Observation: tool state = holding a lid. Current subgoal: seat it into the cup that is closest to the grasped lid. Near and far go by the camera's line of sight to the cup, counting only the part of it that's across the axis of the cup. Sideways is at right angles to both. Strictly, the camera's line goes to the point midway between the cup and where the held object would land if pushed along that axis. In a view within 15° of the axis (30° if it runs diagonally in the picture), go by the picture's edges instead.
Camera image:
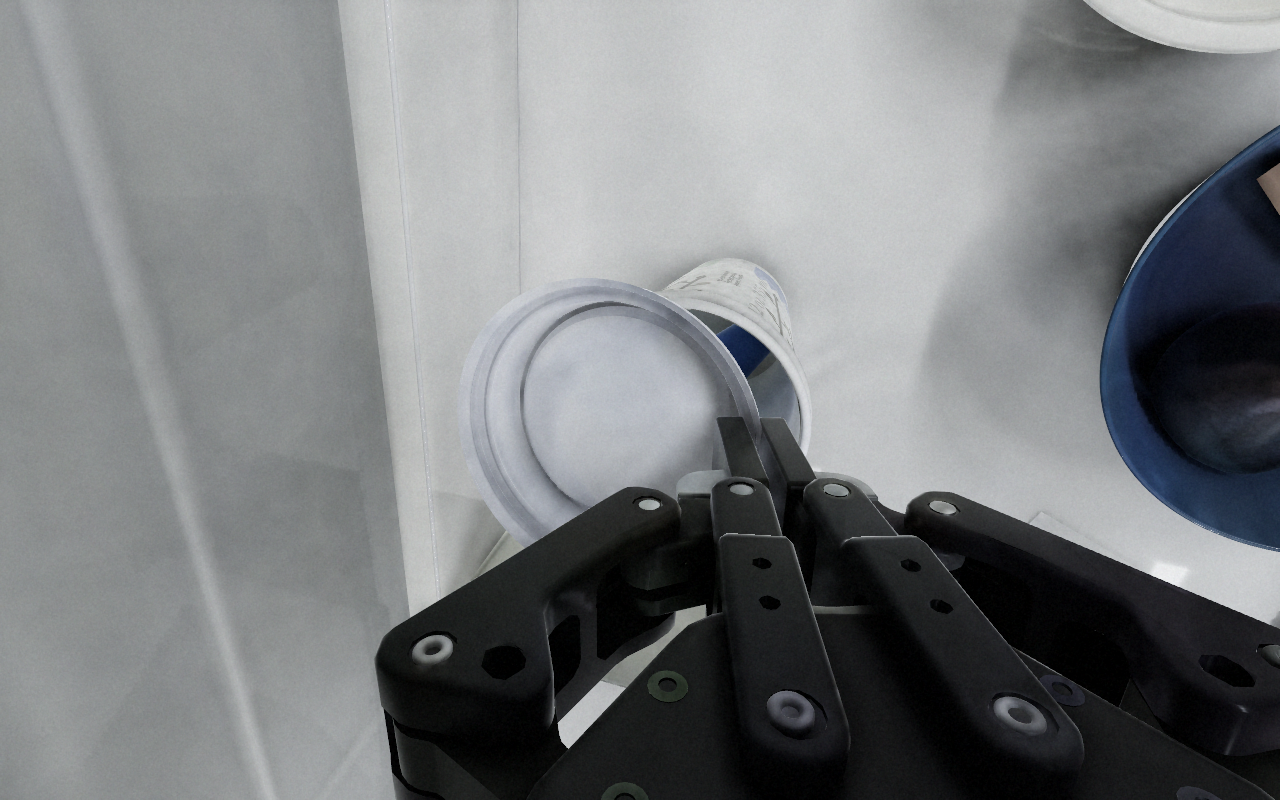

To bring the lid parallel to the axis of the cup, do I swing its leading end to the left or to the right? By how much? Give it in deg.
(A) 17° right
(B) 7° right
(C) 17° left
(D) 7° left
D
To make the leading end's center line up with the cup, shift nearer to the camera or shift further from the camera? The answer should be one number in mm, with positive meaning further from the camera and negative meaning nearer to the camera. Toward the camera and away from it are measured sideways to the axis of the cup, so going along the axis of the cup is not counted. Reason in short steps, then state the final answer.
Leading end at (625,420), cup at (681,420)
Gap along the axis ≈ 35.2 mm
Pushed straight in, it lands at (653,375)
Its miss has a component of 25.9 px nearer to the camera
Scale that way ≈ 2.48 px/mm
Offset = 25.9 / 2.48 = 10.4 mm
=> 10.4
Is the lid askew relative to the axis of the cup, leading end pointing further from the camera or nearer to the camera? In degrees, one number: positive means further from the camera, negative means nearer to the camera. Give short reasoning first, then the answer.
Leading end at (625,420)
20 mm back along its center line: (598,444)
If it were straight, that would be at (604,453)
The difference has a component of 4.0 px nearer to the camera
At about 2.97 px/mm, that's 4.0 / 2.97 = 1.3 mm
Its back end leans asin(1.3 / 20) = 4° that way, so its leading end points further from the camera
=> 4
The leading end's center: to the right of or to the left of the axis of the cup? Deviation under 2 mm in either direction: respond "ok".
Left
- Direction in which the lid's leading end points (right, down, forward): [0.34, -0.30, 0.89]
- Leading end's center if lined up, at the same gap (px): (658,470)
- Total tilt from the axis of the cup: 8°
